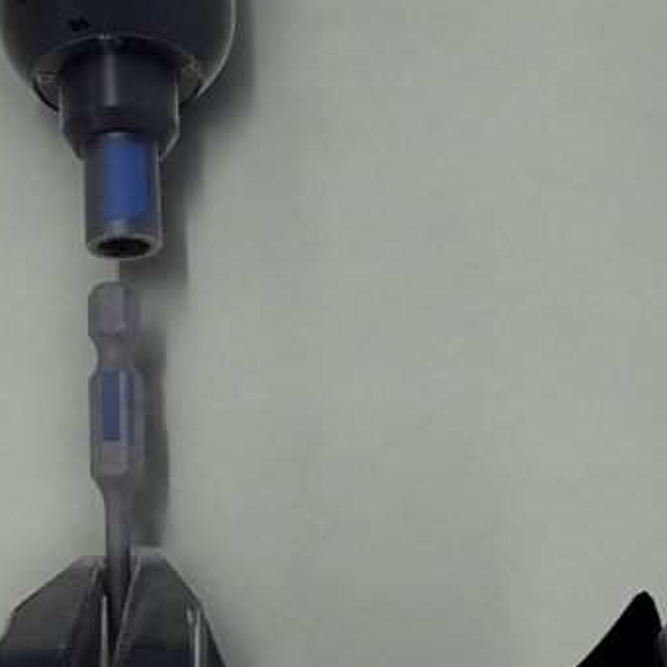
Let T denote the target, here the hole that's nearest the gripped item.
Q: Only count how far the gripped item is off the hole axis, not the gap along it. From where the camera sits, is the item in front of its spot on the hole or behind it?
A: behind
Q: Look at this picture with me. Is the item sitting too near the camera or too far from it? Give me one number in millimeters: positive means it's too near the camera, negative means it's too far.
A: -1.8 mm
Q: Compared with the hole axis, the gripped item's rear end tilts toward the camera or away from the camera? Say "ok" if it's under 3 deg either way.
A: ok
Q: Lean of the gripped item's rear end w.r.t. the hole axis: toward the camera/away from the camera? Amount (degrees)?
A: 1 deg away
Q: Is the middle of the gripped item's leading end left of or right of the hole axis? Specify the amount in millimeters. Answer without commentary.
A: 1.6 mm left
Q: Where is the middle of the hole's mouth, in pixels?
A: (123, 248)
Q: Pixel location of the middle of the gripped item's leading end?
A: (113, 287)
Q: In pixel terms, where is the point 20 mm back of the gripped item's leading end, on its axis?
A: (116, 433)
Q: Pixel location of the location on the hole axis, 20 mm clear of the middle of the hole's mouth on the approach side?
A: (128, 393)
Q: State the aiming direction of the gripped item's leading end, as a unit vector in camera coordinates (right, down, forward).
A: [-0.03, -0.98, 0.21]
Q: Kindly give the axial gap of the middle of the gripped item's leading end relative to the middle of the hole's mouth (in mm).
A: 4.9
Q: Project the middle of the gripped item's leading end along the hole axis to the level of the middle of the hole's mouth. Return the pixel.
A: (112, 253)
